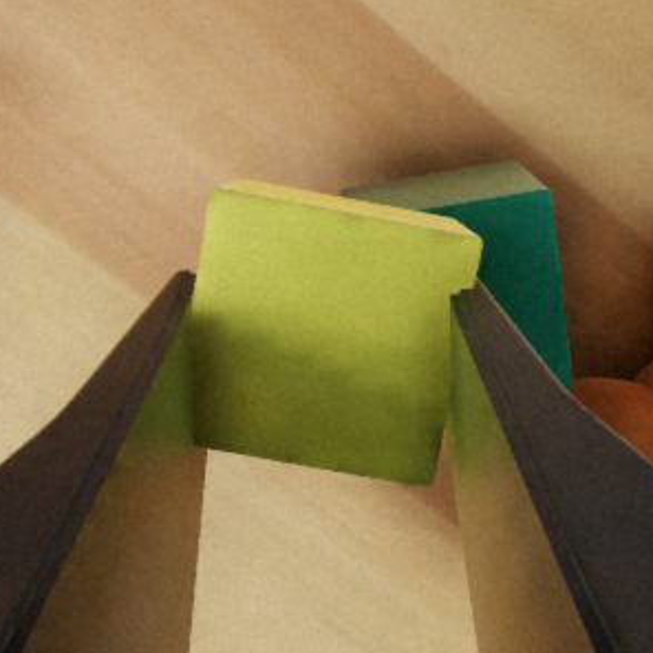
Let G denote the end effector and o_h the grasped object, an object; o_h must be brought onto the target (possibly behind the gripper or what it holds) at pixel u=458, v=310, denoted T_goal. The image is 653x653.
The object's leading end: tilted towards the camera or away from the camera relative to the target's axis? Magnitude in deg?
away, 7°
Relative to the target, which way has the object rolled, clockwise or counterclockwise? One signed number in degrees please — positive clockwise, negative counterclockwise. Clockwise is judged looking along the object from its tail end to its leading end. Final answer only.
20
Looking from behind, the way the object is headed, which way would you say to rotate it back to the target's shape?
Counterclockwise.
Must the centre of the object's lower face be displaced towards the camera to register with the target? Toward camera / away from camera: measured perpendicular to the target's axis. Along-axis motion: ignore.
no
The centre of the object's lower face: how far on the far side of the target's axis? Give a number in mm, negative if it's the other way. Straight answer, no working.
-5.2
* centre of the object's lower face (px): (329, 301)
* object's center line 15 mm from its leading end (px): (327, 320)
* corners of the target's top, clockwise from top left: (335, 224), (552, 187), (575, 391), (371, 424)
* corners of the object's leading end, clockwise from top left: (239, 177), (457, 218), (415, 420), (205, 382)
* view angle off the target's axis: 17°
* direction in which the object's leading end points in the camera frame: [0.00, -0.16, 0.99]
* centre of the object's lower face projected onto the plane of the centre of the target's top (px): (329, 295)
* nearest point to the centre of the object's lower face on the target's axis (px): (461, 316)
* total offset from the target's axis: 18.0 mm
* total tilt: 7°
